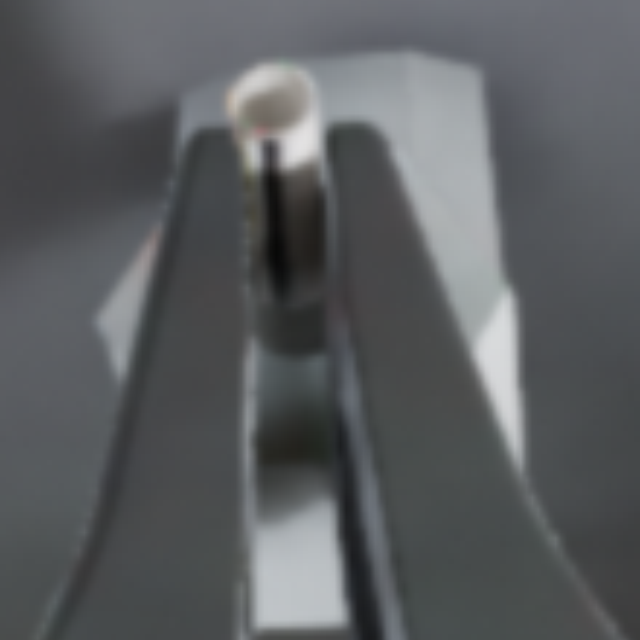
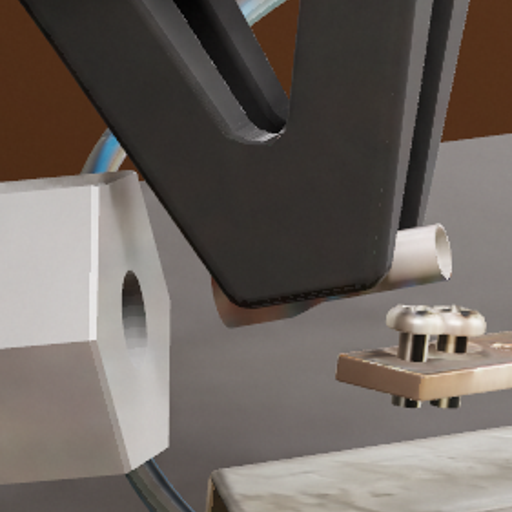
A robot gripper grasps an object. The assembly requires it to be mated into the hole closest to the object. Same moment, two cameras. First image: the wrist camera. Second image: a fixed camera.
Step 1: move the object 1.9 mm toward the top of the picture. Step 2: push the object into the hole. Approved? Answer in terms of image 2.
No. That move goes the wrong way. Tilt the object's tail end 5 degrees toward the bottom of the picture and 5 degrees away from the viewer, pivoting on its leading end. Shift the object 1.9 mm toward the bottom of the picture. Then push it straight in.
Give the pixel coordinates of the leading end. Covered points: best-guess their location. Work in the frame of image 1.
[287, 261]
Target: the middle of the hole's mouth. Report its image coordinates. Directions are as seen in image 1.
[301, 302]
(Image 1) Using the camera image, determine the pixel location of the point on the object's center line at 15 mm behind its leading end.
[277, 148]
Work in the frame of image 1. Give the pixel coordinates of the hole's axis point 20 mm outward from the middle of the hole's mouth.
[265, 139]
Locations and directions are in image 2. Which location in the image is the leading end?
[224, 290]
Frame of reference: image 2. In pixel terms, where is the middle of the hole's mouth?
[134, 319]
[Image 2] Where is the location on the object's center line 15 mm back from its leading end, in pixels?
[382, 262]
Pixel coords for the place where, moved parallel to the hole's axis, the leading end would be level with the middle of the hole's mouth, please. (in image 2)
[131, 299]
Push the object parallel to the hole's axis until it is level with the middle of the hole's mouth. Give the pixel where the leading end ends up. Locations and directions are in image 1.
[302, 325]
